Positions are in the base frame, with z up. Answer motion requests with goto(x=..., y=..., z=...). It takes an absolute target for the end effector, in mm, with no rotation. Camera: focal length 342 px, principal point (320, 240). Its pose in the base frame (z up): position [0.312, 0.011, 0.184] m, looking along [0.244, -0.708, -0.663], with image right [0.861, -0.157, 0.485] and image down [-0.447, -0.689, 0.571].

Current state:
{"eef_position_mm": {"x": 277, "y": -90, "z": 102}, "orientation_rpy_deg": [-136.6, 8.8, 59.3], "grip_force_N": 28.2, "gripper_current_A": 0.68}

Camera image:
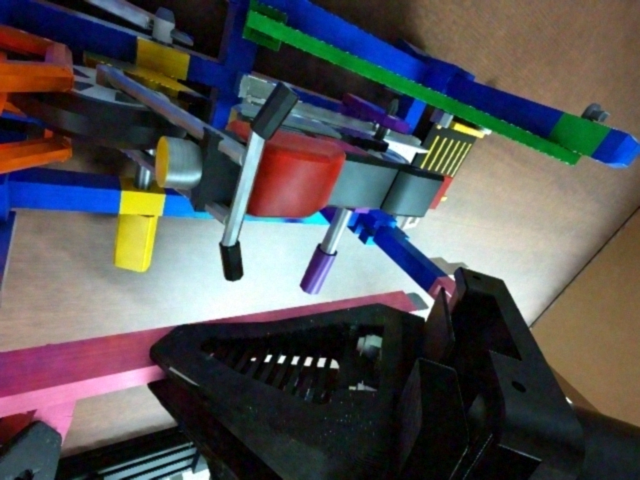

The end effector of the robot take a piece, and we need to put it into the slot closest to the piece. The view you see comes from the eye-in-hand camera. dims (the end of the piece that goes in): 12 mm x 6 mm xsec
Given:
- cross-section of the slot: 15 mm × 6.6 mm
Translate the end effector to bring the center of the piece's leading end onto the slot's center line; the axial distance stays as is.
goto(x=281, y=-84, z=109)
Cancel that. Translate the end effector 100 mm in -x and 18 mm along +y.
goto(x=177, y=-72, z=102)
